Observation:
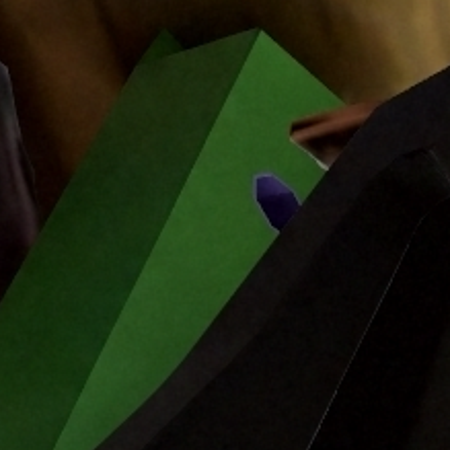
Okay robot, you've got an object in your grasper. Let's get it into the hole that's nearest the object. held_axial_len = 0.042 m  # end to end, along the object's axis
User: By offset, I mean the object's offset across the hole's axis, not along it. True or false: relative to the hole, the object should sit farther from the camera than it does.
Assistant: True
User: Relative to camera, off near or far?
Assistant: Near
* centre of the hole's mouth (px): [282, 208]
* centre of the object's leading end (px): [302, 150]
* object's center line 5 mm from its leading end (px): [336, 141]
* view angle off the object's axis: 44.3°
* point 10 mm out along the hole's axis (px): [348, 195]
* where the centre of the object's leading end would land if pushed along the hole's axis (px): [251, 162]
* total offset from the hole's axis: 6.2 mm
